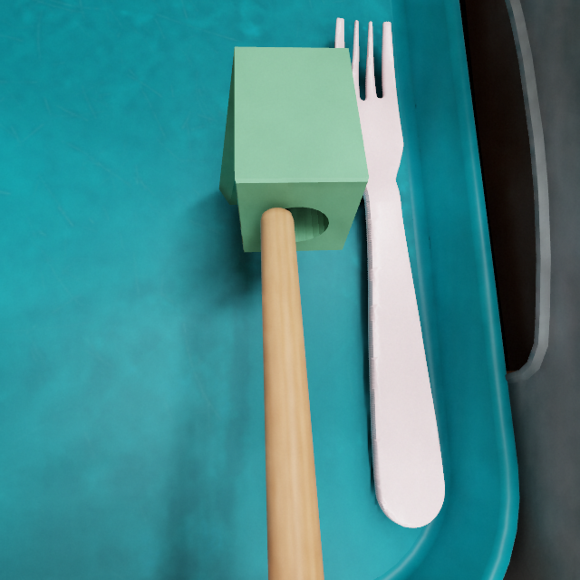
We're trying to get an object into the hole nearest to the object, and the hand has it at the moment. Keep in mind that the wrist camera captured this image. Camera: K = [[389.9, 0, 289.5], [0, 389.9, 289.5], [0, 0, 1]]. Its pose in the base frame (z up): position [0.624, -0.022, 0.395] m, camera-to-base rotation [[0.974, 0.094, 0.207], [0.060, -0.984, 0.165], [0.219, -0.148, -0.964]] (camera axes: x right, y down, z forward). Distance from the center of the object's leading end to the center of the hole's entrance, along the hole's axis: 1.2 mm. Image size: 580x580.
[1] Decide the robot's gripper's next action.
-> Move the object 3.0 mm right and 5.7 mm to the far side. Then push it straight in.
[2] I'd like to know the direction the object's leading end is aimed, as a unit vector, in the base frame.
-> [-0.07, 0.97, -0.22]
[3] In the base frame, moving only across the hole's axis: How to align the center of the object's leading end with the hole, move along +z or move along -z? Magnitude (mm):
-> -z, 4.7 mm
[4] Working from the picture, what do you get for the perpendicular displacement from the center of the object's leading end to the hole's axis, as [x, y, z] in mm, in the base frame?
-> [4.3, -0.9, -4.7]
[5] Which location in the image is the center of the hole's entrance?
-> (296, 225)
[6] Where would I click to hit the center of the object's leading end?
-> (276, 213)
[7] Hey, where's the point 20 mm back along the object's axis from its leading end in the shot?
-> (283, 343)
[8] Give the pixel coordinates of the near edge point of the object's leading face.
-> (275, 204)
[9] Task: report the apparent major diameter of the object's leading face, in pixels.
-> 33 px
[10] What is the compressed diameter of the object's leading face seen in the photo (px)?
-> 18 px
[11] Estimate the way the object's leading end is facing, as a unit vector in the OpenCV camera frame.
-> [-0.06, -0.93, 0.35]
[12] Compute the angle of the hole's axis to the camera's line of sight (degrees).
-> 59°
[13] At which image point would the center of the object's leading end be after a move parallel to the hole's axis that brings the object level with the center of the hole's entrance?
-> (276, 207)
